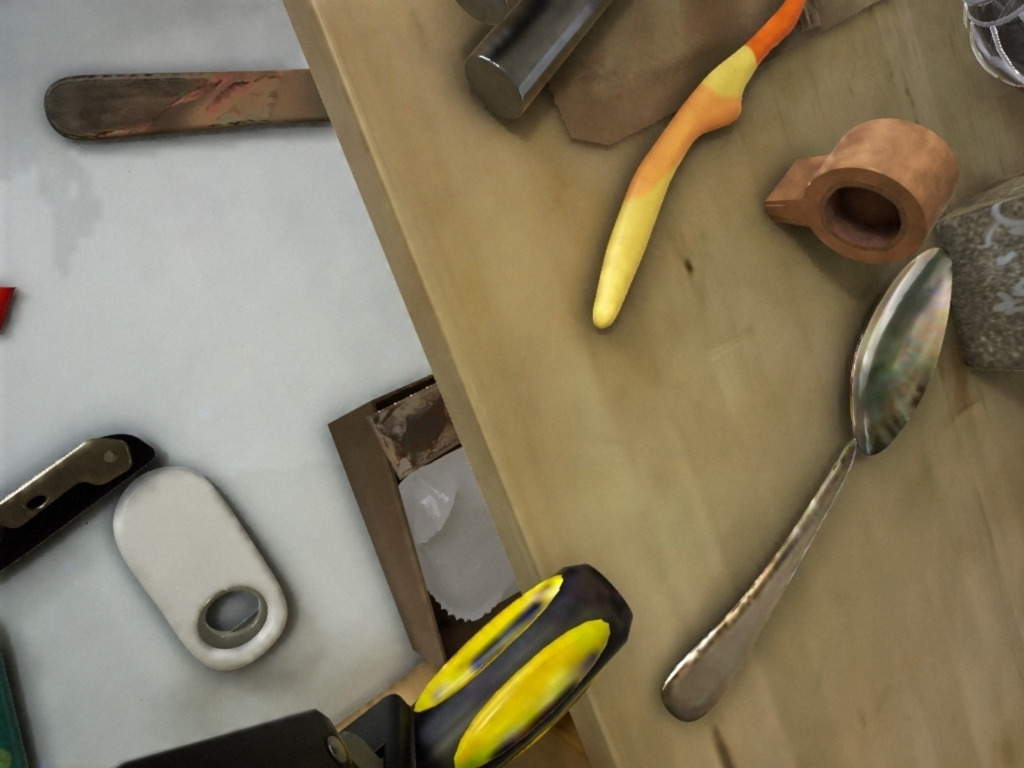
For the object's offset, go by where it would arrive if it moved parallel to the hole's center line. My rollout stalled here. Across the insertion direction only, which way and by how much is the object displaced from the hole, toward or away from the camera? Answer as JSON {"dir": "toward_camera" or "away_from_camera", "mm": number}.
{"dir": "toward_camera", "mm": 9.8}
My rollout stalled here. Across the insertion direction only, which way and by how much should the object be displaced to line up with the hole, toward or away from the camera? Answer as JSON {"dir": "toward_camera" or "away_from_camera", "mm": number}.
{"dir": "away_from_camera", "mm": 9.8}
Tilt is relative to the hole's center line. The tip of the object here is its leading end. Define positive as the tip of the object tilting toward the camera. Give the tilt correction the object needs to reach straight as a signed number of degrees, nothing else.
2
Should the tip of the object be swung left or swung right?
It should be swung left.
